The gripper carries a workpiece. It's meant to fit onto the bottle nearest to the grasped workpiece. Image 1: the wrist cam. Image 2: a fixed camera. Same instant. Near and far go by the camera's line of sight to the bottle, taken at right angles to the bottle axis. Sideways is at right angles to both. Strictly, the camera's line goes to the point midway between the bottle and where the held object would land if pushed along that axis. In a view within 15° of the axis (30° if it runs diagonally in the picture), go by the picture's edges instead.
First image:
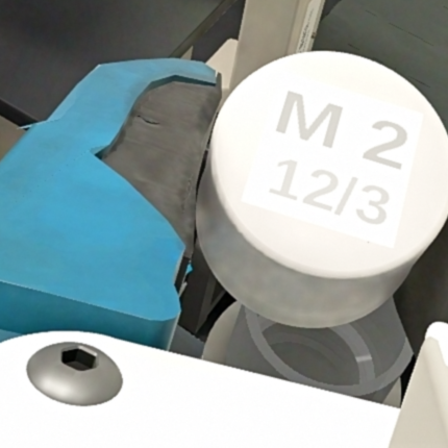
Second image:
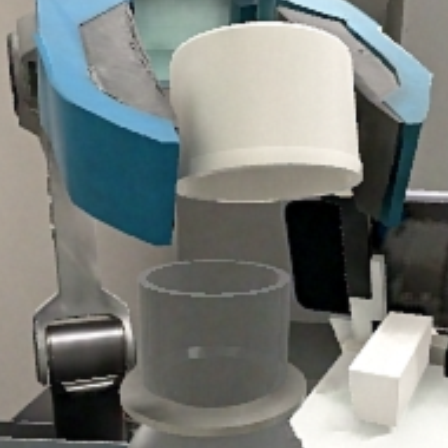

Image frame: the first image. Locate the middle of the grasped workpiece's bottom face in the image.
[307, 215]

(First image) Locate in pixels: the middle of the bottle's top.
[332, 312]

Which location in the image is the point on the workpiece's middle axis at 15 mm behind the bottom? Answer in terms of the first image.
[322, 184]

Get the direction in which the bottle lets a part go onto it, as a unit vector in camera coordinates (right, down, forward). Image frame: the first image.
[-0.18, 0.66, 0.72]

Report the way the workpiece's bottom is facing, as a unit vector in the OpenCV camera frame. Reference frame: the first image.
[-0.12, 0.45, 0.89]

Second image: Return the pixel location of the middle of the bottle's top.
[214, 275]

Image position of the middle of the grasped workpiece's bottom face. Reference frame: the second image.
[267, 186]

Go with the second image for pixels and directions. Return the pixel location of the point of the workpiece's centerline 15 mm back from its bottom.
[263, 118]

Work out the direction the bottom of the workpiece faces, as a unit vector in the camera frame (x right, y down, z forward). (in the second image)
[0.05, 1.00, -0.01]

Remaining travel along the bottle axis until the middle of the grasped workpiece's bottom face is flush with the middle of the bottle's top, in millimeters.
21 mm

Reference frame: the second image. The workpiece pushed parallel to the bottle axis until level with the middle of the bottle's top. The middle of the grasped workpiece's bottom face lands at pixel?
[265, 278]

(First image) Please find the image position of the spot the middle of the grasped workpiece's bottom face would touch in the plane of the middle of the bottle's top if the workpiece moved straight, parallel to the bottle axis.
[284, 276]

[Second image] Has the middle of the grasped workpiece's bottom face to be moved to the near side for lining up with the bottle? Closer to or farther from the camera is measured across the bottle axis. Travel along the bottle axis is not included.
no

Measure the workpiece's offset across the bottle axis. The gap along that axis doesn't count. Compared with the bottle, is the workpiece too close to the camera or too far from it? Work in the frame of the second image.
Too close

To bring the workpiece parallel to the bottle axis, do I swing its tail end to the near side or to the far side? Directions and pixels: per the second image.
near side

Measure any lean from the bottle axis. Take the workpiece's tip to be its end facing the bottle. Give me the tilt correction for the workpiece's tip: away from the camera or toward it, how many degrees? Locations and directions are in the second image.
Away from the camera, 16°

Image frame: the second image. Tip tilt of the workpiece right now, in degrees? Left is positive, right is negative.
-4°

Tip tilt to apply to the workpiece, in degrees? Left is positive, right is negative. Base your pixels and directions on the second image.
+4°

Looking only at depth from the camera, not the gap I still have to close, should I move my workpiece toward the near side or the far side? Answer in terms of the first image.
Toward the near side.

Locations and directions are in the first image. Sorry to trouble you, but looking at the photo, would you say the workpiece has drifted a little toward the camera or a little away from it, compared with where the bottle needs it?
away
